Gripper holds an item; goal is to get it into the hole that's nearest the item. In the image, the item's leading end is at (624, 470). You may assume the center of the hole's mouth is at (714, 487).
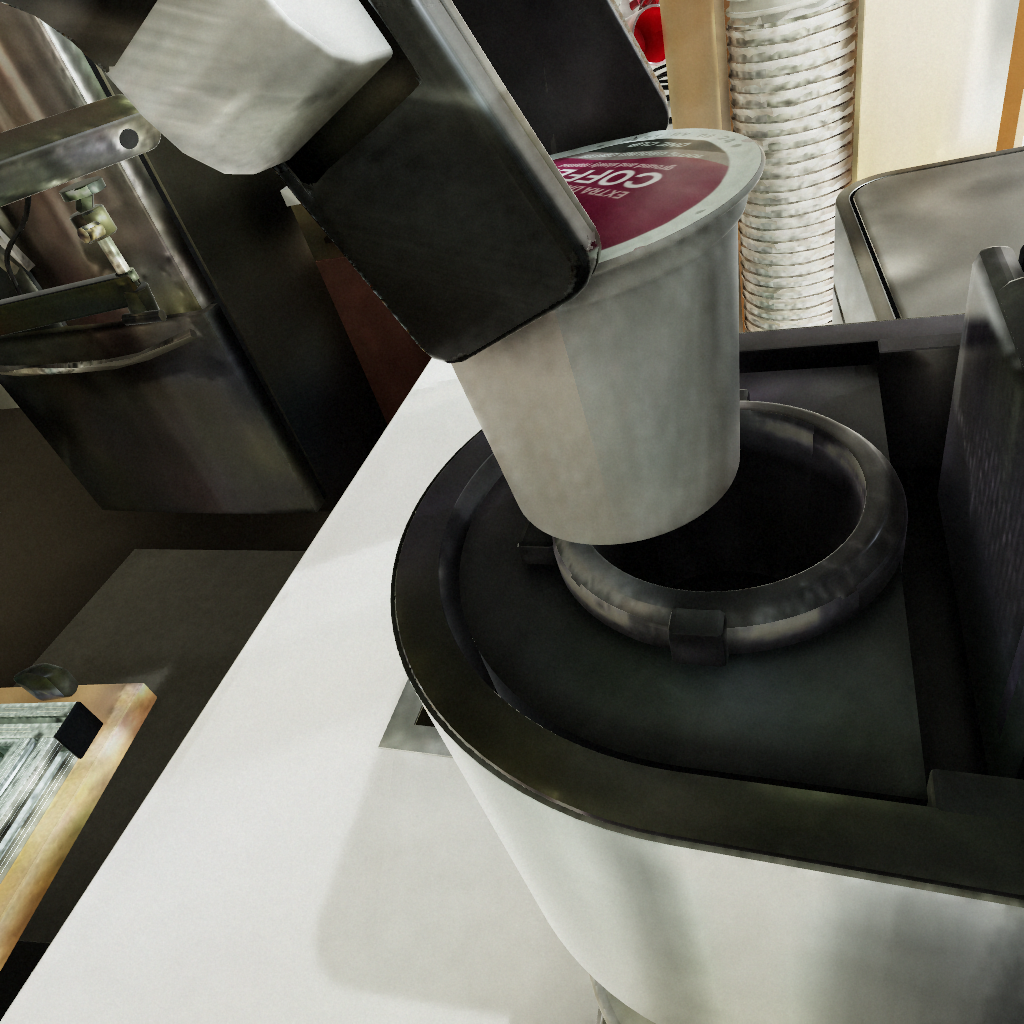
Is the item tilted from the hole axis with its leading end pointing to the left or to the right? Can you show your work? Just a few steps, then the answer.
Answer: Leading end at (624, 470)
30 mm back along its center line: (585, 304)
If it were straight, that would be at (590, 305)
The difference has a component of 6.0 px to the left
At about 7.15 px/mm, that's 6.0 / 7.15 = 0.8 mm
Its rear end leans asin(0.8 / 30) = 2° that way, so its leading end points to the right
Final answer: right
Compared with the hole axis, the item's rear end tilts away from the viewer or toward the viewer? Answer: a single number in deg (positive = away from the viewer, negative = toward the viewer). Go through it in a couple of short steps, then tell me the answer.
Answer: Leading end at (624, 470)
30 mm back along its center line: (585, 304)
If it were straight, that would be at (590, 305)
The difference has a component of 1.6 px away from the viewer
At about 3.12 px/mm, that's 1.6 / 3.12 = 0.5 mm
Its rear end leans asin(0.5 / 30) = 1° that way, so its leading end points toward the viewer
Final answer: 1
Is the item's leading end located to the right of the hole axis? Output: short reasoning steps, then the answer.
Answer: Leading end at (624, 470), hole at (714, 487)
Gap along the axis ≈ 6.7 mm
Pushed straight in, it lands at (630, 500)
Its miss has a component of 84.9 px to the left
Scale that way ≈ 6.01 px/mm
Offset = 84.9 / 6.01 = 14.1 mm
Final answer: no
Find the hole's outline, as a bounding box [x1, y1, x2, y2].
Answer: [579, 409, 862, 587]
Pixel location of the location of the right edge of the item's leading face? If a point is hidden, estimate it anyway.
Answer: (739, 449)
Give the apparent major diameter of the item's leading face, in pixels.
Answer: 227
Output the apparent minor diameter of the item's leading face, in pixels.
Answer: 135
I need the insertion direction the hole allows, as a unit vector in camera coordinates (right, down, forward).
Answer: [0.25, 0.74, 0.62]
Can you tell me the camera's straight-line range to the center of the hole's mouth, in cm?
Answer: 12.6 cm
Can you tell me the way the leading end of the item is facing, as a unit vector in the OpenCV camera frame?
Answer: [0.28, 0.75, 0.60]
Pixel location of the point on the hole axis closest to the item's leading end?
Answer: (711, 456)
